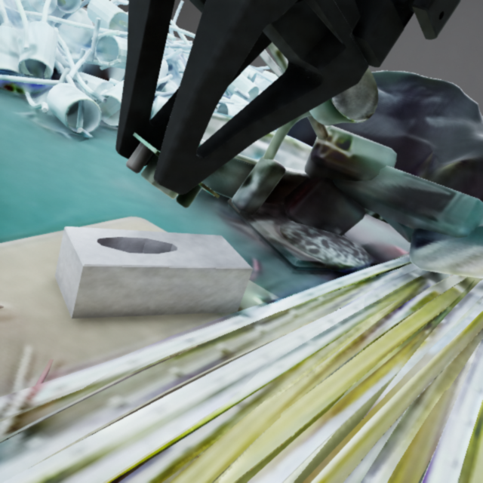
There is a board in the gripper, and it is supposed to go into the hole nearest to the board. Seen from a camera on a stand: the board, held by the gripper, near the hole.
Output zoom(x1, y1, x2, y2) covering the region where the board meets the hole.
zoom(20, 120, 210, 310)
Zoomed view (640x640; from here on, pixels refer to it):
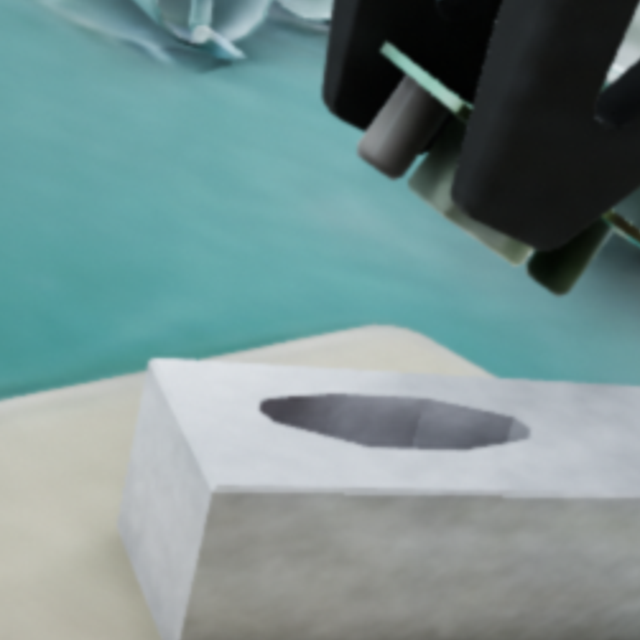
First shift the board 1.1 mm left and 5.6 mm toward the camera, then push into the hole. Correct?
No. Tilt the board's tail end 19 deg left and 20 deg toward the camera, pivoting on its lower end. Then make that move, and guide it straight in.
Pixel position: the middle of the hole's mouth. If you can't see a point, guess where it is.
(401, 421)
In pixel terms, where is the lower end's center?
(462, 232)
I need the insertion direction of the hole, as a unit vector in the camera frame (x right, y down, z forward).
[-0.30, 0.88, 0.38]
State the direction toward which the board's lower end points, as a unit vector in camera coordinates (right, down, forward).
[-0.55, 0.83, -0.02]
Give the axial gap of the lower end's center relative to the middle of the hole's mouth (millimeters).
21.1 mm
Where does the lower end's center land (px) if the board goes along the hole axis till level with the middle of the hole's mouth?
(417, 403)
